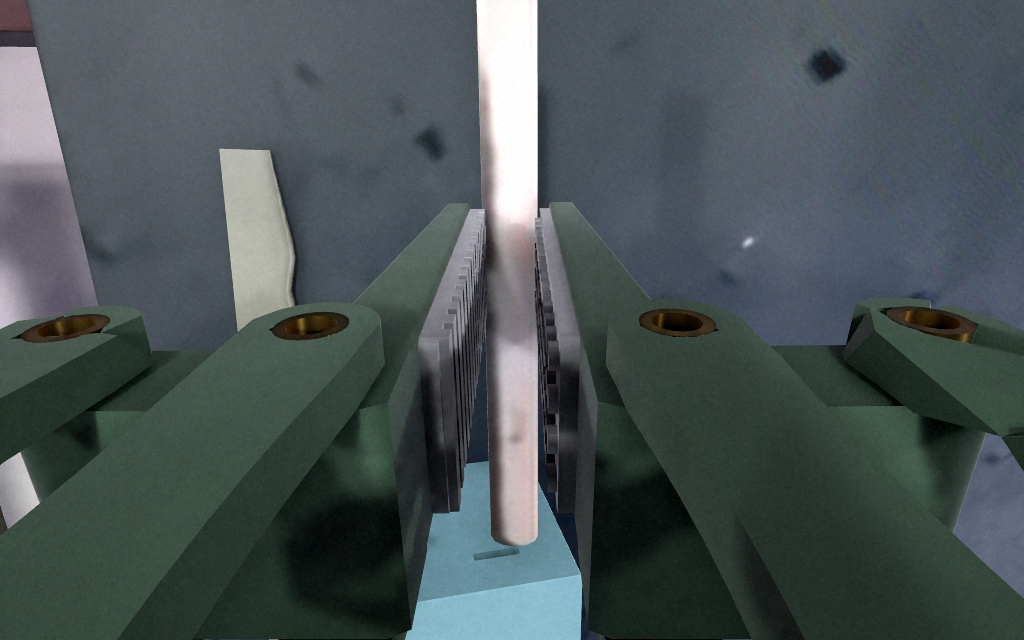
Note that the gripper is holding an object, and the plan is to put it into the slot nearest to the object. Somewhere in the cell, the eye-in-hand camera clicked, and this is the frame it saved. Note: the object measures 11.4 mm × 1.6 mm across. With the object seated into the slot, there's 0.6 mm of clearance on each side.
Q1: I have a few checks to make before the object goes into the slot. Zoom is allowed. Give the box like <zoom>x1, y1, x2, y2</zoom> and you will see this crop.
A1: <zoom>400, 360, 680, 640</zoom>
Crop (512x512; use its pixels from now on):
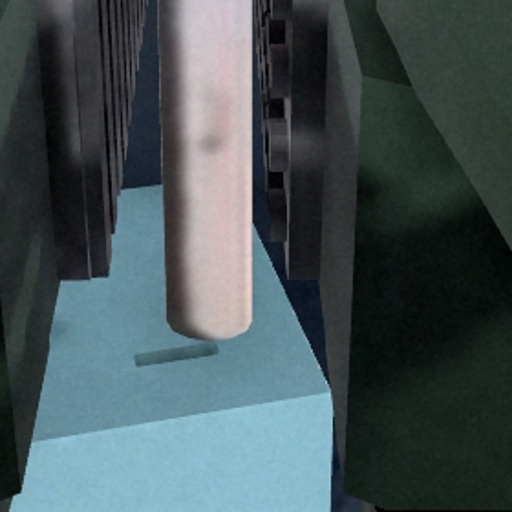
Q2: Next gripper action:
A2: Turn the object 14° counterclockwise, as seen from its rear end. Shift the object 5 mm left and 13 mm away from the camera. Then slide it straight in.
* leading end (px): (209, 338)
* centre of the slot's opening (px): (176, 354)
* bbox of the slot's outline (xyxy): [132, 341, 220, 367]
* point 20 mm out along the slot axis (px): (173, 237)
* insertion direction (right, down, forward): [0.01, 0.95, 0.30]
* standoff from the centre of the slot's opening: 13 mm
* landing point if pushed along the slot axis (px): (210, 418)
